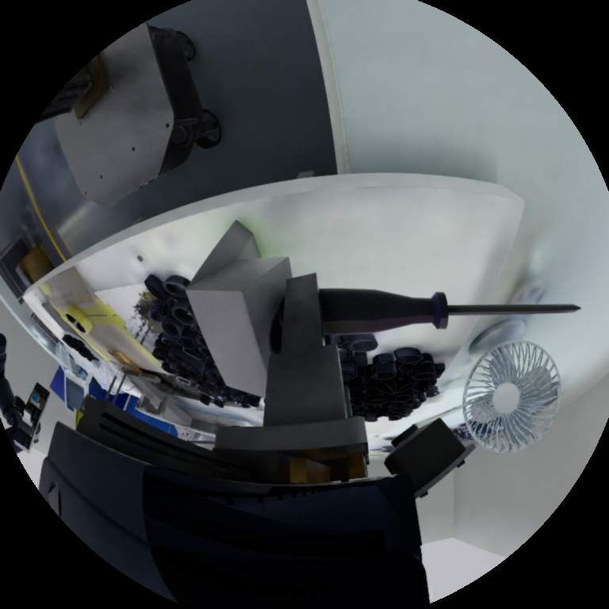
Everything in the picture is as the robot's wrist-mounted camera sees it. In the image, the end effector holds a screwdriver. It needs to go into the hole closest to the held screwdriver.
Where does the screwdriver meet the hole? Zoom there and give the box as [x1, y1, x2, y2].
[240, 160, 510, 430]
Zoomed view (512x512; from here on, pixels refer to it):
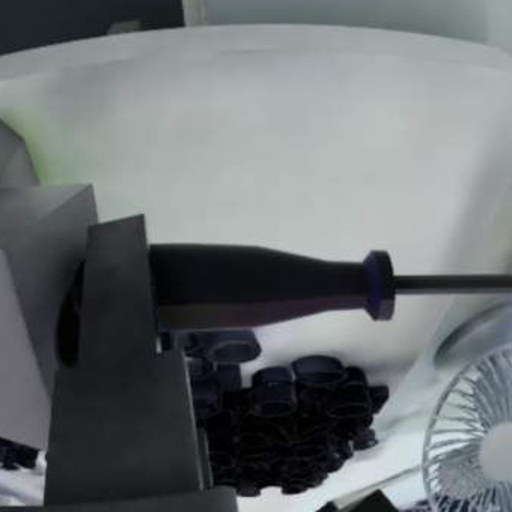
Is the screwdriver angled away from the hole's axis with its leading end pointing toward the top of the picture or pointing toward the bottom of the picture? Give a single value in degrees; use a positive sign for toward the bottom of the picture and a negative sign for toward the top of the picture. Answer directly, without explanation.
3
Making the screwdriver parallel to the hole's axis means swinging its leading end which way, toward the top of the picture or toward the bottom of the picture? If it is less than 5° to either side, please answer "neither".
neither
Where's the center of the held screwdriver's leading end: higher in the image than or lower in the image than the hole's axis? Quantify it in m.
Higher, 0.012 m
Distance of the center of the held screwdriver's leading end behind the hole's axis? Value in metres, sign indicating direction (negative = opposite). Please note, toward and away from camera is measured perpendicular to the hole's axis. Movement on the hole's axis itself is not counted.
-0.001
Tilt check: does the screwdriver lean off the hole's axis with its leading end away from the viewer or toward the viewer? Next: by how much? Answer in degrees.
Away, 2°
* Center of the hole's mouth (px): (82, 326)
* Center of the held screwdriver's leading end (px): (87, 287)
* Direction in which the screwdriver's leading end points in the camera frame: [-0.92, 0.01, 0.40]
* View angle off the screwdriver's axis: 62°
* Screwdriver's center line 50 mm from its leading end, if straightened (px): (247, 299)
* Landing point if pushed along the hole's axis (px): (83, 287)
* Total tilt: 4°
